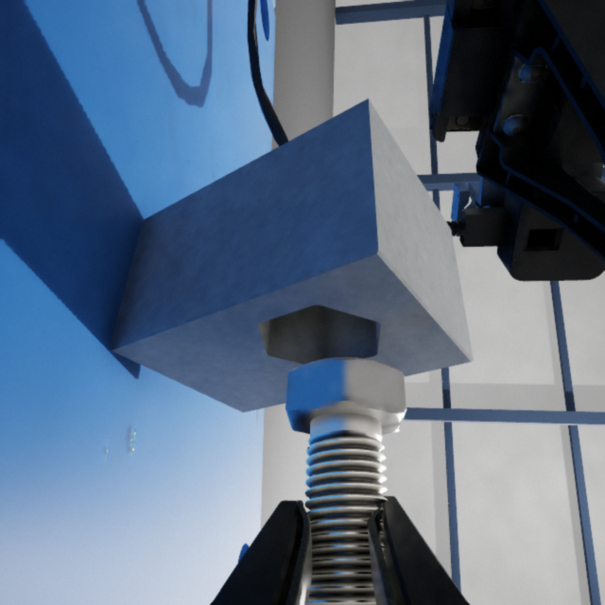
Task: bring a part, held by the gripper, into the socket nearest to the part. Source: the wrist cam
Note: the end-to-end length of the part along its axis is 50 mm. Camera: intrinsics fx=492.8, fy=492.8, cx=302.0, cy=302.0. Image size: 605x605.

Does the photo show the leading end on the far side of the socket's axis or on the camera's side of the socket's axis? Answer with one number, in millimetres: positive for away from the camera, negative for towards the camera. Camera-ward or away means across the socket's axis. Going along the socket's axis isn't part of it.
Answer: -3.3
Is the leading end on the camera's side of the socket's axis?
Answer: Yes
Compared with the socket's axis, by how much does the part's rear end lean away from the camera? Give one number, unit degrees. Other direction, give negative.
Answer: +1
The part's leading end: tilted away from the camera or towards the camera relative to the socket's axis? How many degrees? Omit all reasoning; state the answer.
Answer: 1° towards
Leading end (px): x=345, y=378
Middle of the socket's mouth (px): x=320, y=340
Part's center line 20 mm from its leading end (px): x=346, y=473
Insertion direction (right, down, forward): [0.03, -0.84, 0.54]
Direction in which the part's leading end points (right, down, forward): [0.03, -0.86, 0.51]
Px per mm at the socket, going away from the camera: 2.0
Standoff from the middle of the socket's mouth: 11.0 mm
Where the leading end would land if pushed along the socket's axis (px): x=344, y=333
